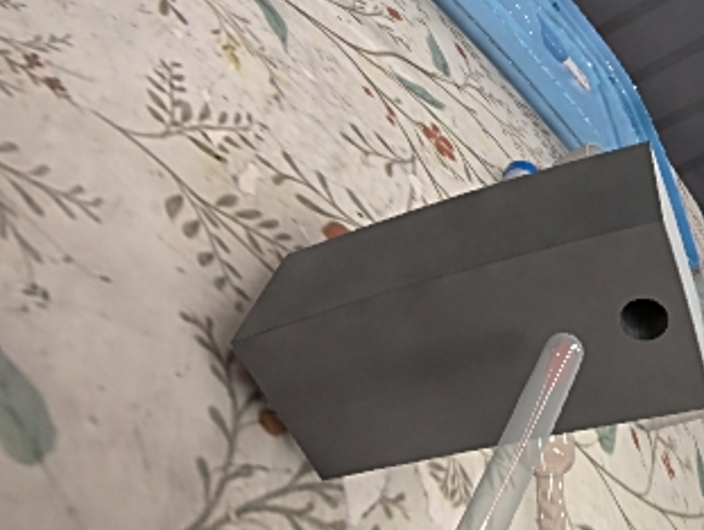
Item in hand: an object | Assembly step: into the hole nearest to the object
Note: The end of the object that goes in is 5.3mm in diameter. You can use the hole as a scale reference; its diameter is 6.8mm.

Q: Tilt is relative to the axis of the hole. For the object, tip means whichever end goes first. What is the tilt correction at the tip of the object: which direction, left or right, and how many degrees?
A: Left, 13.2°
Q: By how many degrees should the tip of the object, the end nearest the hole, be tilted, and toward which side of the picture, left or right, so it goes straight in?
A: 13.2° to the left
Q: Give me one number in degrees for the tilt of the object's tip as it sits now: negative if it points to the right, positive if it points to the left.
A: -13.2°
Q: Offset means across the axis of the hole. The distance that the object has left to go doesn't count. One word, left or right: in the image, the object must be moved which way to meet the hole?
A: right
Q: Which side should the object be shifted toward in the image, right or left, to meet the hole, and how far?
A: Right, 10.3 mm
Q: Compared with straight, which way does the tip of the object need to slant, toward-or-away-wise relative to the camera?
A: Away from the camera
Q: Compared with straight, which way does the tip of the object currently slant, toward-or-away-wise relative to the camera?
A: Toward the camera
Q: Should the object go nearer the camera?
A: Yes
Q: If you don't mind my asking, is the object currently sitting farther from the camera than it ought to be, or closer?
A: farther
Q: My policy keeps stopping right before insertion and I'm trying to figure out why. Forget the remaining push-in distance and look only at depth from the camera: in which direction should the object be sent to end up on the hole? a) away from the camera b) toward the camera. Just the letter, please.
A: b
